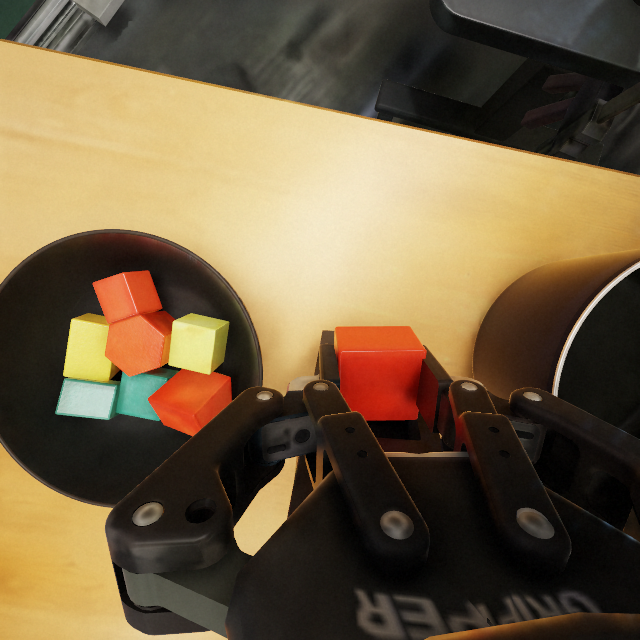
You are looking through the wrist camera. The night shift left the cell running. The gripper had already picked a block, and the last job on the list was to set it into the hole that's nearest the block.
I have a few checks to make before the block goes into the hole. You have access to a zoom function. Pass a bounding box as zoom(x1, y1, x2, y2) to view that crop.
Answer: zoom(310, 310, 460, 460)
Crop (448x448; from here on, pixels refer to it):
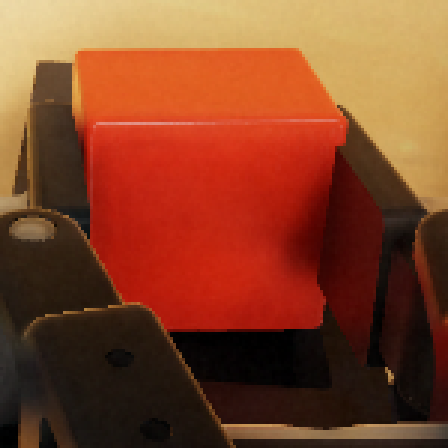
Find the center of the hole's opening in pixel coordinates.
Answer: (185, 309)
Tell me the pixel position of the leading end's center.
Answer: (187, 282)
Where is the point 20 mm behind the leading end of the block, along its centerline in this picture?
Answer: (195, 171)
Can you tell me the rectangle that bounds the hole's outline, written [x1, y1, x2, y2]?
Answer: [48, 241, 333, 390]
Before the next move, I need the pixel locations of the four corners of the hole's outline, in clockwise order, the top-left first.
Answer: (62, 241), (304, 257), (333, 390), (48, 369)
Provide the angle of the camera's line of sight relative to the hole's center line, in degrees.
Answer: 49.3
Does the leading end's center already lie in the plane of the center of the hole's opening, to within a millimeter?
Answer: No
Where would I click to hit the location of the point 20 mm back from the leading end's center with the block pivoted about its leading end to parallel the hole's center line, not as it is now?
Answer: (196, 177)
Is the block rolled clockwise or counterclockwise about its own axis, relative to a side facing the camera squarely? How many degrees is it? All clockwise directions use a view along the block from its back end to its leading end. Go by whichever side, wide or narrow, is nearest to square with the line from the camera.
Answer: 11.9° counterclockwise
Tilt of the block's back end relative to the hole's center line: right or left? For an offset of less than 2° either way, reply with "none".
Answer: none
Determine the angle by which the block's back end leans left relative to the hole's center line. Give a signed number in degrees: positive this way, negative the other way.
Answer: +0.8
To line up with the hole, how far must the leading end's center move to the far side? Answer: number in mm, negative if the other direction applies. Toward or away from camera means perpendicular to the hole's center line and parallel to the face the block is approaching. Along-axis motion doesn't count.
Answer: -1
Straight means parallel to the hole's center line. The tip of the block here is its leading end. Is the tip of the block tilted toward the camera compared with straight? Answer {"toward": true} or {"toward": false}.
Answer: {"toward": true}
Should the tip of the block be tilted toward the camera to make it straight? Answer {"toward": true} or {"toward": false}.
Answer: {"toward": false}
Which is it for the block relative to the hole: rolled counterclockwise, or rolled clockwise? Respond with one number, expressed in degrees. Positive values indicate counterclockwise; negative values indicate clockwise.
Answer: +7.0
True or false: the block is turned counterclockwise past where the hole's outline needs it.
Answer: True
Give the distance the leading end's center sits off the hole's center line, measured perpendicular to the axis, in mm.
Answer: 1
